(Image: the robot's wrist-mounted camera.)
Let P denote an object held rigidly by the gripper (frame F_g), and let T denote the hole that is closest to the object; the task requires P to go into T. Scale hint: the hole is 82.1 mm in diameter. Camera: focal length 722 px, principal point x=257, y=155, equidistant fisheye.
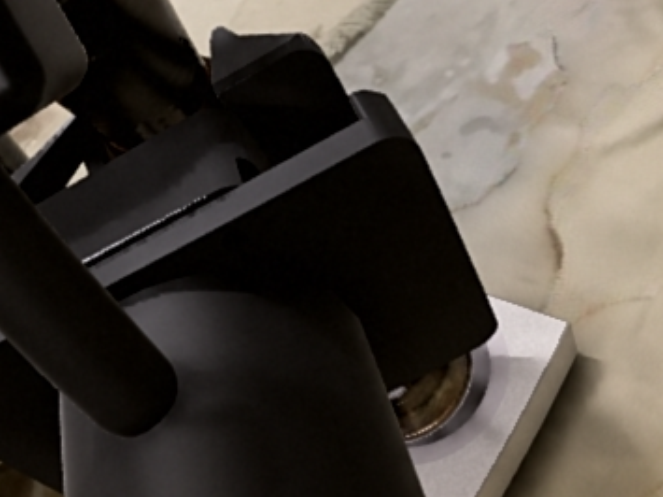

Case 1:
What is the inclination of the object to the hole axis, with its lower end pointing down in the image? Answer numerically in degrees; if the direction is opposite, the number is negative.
-5

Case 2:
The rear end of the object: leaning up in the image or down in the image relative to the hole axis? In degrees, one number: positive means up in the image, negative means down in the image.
-5

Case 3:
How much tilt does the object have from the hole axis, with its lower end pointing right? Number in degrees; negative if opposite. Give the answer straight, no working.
-1

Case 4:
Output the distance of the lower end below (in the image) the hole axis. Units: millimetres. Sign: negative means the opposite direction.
2.6

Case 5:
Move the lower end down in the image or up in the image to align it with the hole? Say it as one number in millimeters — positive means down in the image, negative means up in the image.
-2.6

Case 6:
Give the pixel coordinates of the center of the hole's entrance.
x=415, y=374

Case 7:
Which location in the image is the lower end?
x=399, y=371

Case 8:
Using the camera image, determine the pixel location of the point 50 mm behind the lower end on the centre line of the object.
x=368, y=337

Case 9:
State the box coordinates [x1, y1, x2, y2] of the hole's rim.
[344, 306, 490, 446]

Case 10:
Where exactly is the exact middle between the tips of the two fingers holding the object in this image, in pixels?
x=158, y=84

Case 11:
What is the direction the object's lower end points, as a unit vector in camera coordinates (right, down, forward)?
[0.44, 0.56, 0.70]

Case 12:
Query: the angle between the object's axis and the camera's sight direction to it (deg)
25 degrees

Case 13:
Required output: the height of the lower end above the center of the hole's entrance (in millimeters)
13.7 mm

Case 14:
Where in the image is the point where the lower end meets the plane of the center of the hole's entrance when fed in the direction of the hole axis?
x=407, y=380

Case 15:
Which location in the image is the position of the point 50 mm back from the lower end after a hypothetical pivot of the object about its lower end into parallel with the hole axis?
x=366, y=330
